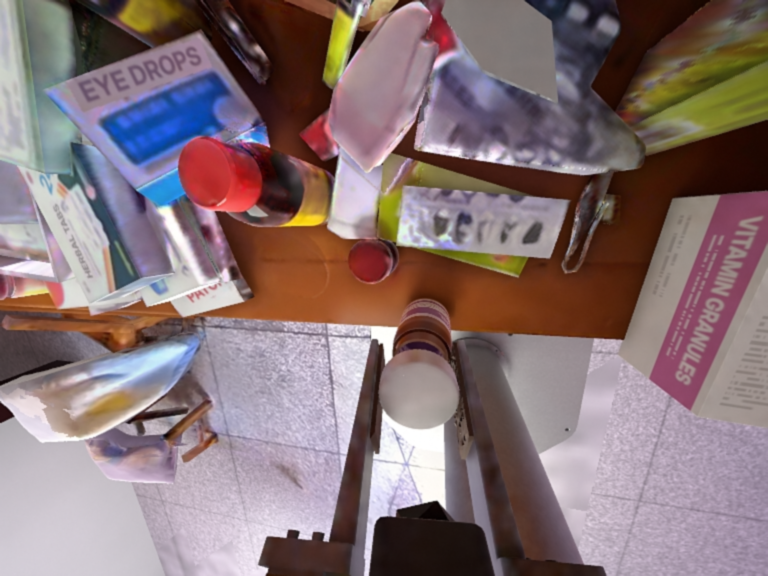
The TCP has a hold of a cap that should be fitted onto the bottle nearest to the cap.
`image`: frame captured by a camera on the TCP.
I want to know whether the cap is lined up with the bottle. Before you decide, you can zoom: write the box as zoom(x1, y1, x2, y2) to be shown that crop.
zoom(360, 280, 500, 420)
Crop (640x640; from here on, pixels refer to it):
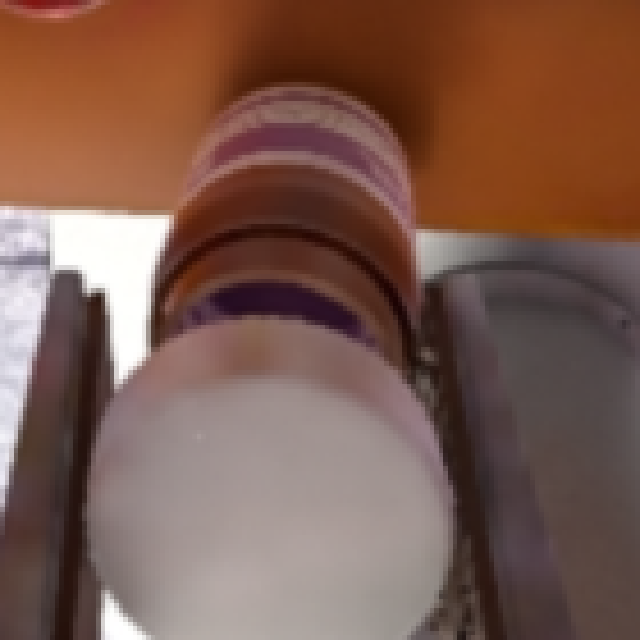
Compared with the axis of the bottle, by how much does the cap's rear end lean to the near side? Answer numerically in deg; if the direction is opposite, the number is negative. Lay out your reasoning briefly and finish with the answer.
If it were straight, the cap would be seen about 35° from end-on
It's seen about 34° from end-on
Its rear end leans 35 - 34 = 1° to the near side, so its leading end points to the far side
So: 1
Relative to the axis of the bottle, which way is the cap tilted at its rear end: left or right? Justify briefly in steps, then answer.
Leading end at (264, 471)
10 mm back along its center line: (268, 532)
If it were straight, that would be at (257, 532)
The difference has a component of 10.8 px right
At about 10.25 px/mm, that's 10.8 / 10.25 = 1.1 mm
Its rear end leans asin(1.1 / 10) = 6° that way, so its leading end points left
So: Right
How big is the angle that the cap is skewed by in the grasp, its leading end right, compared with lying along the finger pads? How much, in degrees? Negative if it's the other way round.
0
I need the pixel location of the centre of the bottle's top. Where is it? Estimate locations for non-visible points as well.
(273, 385)
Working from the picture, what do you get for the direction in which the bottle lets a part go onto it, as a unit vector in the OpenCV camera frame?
[0.20, -0.26, 0.94]
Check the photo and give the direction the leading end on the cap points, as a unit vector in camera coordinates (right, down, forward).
[0.09, -0.25, 0.96]
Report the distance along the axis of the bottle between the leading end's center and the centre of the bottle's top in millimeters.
17.5 mm
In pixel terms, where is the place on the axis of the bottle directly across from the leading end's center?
(262, 473)
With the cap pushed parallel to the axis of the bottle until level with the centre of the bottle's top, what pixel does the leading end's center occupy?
(275, 384)
